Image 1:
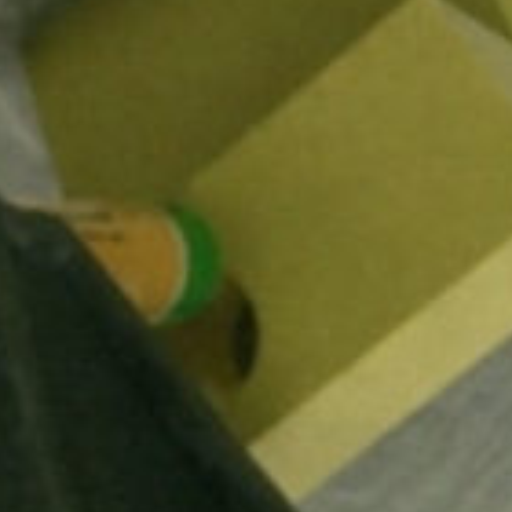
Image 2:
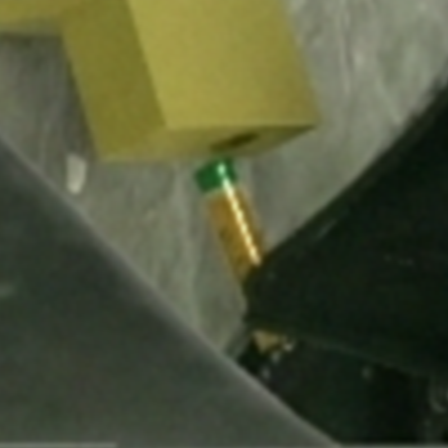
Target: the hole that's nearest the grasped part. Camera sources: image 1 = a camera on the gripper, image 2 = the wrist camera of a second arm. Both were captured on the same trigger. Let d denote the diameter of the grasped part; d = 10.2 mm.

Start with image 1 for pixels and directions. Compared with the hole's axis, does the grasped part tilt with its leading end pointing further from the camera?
no
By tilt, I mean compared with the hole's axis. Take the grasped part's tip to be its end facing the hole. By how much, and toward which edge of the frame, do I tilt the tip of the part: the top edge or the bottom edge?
5° toward the bottom edge
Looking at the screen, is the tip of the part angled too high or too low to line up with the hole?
Too high
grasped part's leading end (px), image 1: (177, 261)
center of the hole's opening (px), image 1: (186, 336)
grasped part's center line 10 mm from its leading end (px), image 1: (113, 263)
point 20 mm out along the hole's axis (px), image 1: (81, 331)
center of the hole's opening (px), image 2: (232, 142)
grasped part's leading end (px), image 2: (209, 160)
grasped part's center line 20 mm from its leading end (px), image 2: (243, 244)
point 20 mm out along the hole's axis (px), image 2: (259, 227)
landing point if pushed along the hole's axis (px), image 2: (206, 150)
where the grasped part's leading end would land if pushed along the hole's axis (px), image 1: (189, 262)
